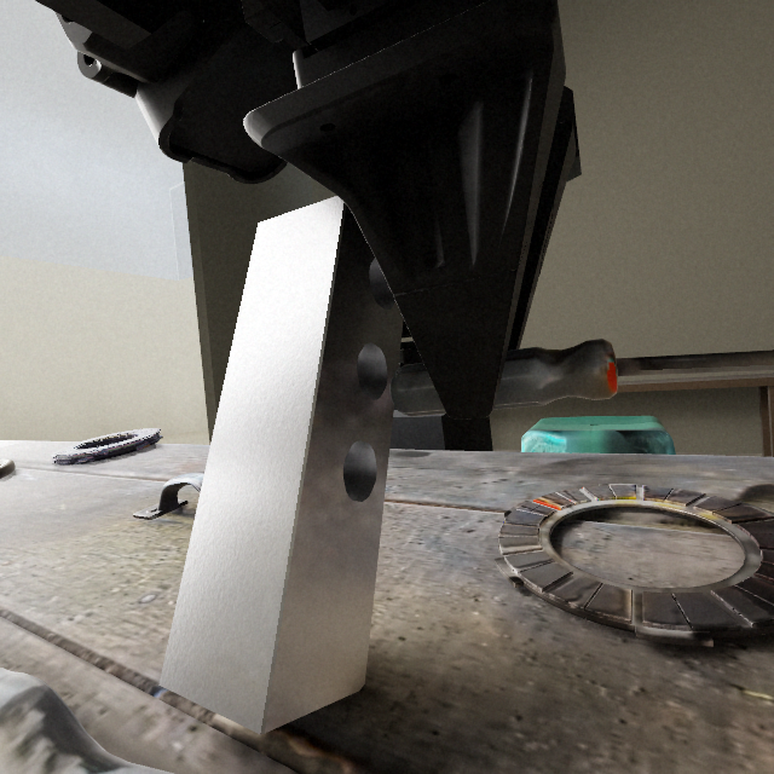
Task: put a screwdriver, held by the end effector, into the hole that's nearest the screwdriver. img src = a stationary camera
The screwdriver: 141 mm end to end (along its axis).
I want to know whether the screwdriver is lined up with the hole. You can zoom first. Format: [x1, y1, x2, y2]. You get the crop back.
[230, 270, 560, 600]
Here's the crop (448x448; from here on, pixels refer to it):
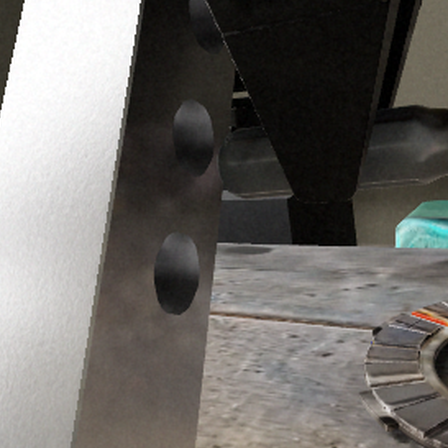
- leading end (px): [225, 164]
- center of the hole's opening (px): [194, 138]
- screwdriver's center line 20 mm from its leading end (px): [316, 157]
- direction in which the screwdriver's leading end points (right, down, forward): [-0.90, 0.08, 0.43]
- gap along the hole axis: 0.0027 m
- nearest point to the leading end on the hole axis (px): [205, 137]
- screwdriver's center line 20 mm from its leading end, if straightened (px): [313, 159]
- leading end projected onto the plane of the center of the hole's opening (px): [214, 165]
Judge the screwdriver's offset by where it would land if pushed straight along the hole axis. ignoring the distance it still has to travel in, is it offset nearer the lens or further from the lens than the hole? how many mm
further from the lens, 7.2 mm
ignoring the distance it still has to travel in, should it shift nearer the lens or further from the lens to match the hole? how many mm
nearer the lens, 7.2 mm
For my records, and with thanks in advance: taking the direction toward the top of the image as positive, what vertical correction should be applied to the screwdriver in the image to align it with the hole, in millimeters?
+6.0 mm
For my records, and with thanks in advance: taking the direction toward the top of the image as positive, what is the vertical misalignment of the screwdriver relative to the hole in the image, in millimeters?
-6.0 mm
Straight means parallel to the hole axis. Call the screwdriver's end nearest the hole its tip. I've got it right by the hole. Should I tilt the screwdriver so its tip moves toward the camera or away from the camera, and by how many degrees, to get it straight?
Tip away from the camera, 6°
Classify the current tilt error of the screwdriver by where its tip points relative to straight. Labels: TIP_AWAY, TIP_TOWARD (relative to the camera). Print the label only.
TIP_TOWARD
